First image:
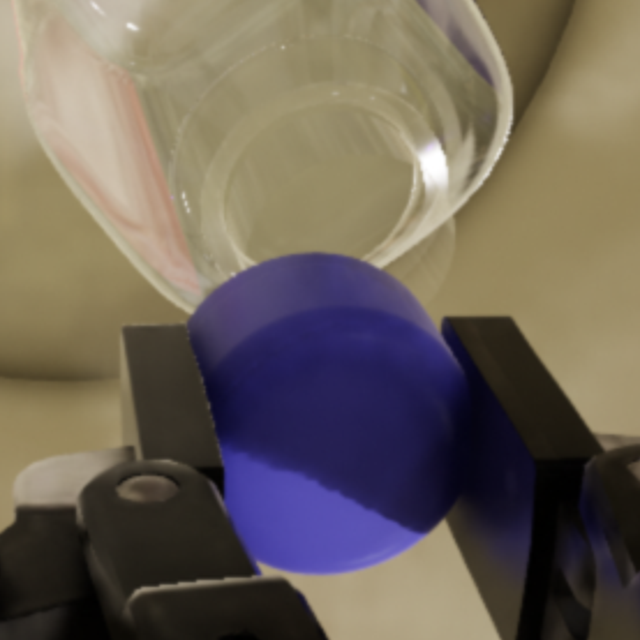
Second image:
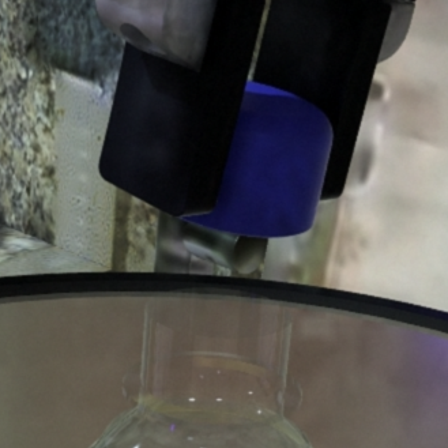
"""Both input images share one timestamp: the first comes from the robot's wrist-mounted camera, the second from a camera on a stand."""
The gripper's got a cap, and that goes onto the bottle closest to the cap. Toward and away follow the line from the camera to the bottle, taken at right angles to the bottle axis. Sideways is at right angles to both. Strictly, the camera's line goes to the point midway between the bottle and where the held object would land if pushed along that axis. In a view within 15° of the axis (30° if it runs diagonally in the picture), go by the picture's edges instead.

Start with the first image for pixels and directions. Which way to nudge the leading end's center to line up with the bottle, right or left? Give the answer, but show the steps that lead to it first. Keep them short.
Leading end at (303, 383), bottle at (350, 253)
Gap along the axis ≈ 16.3 mm
Pushed straight on, it lands at (275, 313)
Its miss has a component of 93.4 px left
Scale that way ≈ 8.42 px/mm
Offset = 93.4 / 8.42 = 11.1 mm
=> Right
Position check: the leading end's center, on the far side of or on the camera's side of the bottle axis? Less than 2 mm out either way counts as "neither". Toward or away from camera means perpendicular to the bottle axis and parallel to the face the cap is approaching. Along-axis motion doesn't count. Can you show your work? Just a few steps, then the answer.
The first image: leading end at (303, 383), bottle at (350, 253)
The second image: leading end at (227, 204), bottle at (218, 311)
Let g be the gap along the axis, d the offset away from the first image's camera, and s the offset to the right in the first image
s ≈ -11.1 mm
In the first image it looks 10.5 mm out along the axis: 0.51 g + 0.86 d + 0.05 s = 10.5
In the second image it looks 19.2 mm out along the axis: 0.94 g + 0.09 d - 0.32 s = 19.2
Solving: g = 16.3 mm, d = 3.2 mm
=> Far side
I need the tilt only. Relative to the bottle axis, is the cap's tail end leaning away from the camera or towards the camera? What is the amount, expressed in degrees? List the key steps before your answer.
If it were straight, the cap would be seen about 34° from end-on
It's seen about 26° from end-on
Its tail end leans 34 - 26 = 8° towards the camera, so its leading end points away from the camera
=> Towards, 8 degrees
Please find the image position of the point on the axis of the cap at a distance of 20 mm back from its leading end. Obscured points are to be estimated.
(338, 461)
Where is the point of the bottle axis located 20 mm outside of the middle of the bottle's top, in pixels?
(393, 336)
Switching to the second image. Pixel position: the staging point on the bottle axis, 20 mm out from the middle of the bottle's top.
(228, 200)
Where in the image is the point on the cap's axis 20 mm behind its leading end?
(252, 96)
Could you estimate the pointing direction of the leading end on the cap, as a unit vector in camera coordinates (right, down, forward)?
[-0.22, 0.92, 0.32]
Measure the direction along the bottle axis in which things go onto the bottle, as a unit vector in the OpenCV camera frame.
[-0.09, 0.96, 0.27]
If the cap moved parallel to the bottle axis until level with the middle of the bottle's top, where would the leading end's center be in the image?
(220, 290)
